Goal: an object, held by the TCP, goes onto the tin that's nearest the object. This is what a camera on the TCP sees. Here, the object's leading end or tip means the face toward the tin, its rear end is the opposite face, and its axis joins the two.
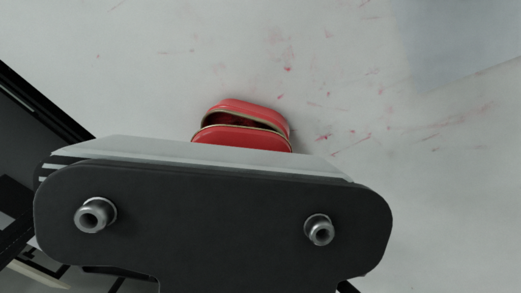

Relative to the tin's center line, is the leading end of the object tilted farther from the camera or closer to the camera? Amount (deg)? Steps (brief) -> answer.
Leading end at (237, 184)
10 mm back along its center line: (237, 193)
If it were straight, that would be at (234, 193)
The difference has a component of 0.7 px closer to the camera
At about 0.62 px/mm, that's 0.7 / 0.62 = 1.1 mm
Its rear end leans asin(1.1 / 10) = 6° that way, so its leading end points farther from the camera
=> farther, 6°

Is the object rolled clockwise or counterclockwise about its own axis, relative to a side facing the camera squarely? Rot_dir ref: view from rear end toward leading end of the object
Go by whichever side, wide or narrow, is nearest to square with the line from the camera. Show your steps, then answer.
Across its leading end, its midline runs from (191, 180) to (281, 188)
Square to the camera, that would run from (191, 182) to (282, 187)
So it's rolled about 2° clockwise
=> clockwise

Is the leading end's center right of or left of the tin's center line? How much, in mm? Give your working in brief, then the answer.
Leading end at (237, 184), tin at (238, 169)
Gap along the axis ≈ 18.9 mm
Pushed straight on, it lands at (243, 170)
Its miss has a component of 5.6 px right
Scale that way ≈ 0.98 px/mm
Offset = 5.6 / 0.98 = 5.7 mm
=> right, 5.7 mm

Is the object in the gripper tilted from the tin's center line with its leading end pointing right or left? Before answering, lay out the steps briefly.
Leading end at (237, 184)
10 mm back along its center line: (237, 193)
If it were straight, that would be at (234, 193)
The difference has a component of 2.7 px right
At about 1.09 px/mm, that's 2.7 / 1.09 = 2.5 mm
Its rear end leans asin(2.5 / 10) = 14° that way, so its leading end points left
=> left
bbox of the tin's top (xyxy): [200, 111, 286, 209]
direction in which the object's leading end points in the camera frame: [-0.03, -0.63, 0.78]
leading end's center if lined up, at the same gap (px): (231, 183)
